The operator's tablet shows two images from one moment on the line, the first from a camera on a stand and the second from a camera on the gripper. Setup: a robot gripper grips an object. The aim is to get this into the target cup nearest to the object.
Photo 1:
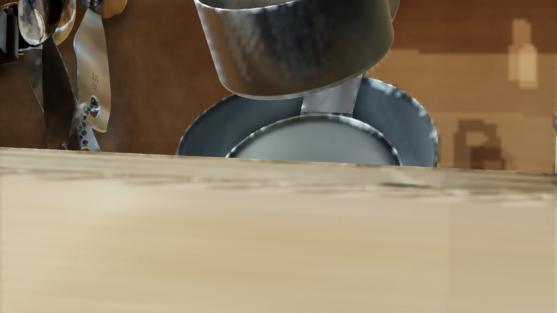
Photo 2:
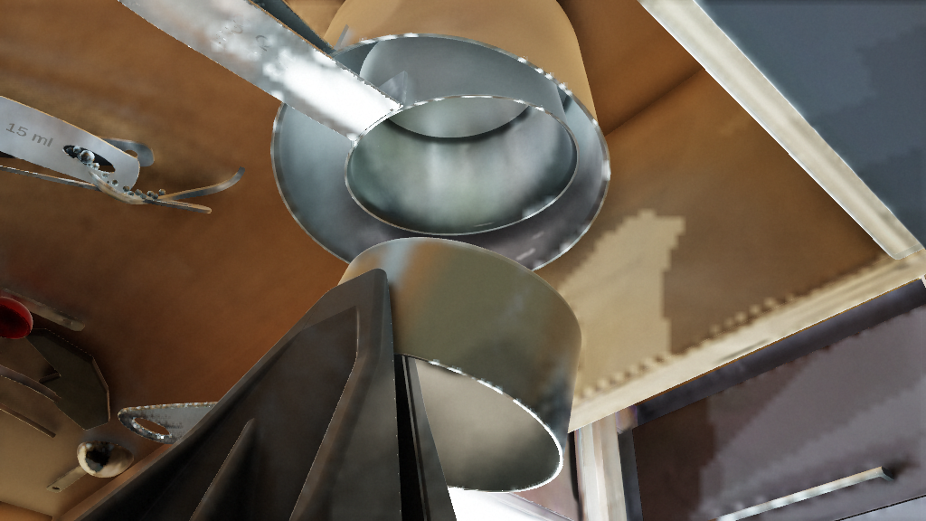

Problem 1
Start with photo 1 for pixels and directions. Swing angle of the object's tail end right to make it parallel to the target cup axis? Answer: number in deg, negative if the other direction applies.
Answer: 8
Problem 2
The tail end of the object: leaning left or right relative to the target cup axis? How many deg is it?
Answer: left, 8°
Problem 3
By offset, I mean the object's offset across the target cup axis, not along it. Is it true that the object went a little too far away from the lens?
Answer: No
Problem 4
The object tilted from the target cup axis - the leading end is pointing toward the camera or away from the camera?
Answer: toward
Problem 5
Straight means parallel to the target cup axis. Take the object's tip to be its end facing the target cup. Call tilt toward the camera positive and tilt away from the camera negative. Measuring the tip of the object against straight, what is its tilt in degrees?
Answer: +10°
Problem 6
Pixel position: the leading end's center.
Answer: (306, 60)
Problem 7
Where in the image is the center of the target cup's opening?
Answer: (309, 153)
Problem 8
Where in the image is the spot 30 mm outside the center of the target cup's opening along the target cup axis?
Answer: (303, 76)
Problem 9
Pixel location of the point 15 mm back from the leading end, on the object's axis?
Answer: (294, 14)
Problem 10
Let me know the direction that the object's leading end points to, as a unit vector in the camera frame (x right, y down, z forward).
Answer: [0.23, 0.86, 0.47]
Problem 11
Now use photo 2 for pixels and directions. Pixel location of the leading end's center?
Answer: (461, 311)
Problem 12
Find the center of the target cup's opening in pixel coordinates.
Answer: (442, 177)
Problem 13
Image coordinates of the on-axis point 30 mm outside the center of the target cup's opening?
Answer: (436, 270)
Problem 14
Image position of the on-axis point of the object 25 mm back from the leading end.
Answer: (430, 410)
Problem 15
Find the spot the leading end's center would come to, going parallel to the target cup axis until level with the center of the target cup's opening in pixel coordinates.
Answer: (465, 184)
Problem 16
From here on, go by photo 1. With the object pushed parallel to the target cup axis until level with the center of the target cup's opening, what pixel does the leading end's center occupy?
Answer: (315, 165)
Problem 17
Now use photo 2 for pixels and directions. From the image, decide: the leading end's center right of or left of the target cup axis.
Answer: right
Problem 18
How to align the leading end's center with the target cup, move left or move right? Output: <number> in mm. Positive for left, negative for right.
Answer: 6.0
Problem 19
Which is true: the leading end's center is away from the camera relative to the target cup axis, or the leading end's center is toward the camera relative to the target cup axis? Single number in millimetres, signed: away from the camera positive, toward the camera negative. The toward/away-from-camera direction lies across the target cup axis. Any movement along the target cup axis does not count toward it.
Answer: 1.8
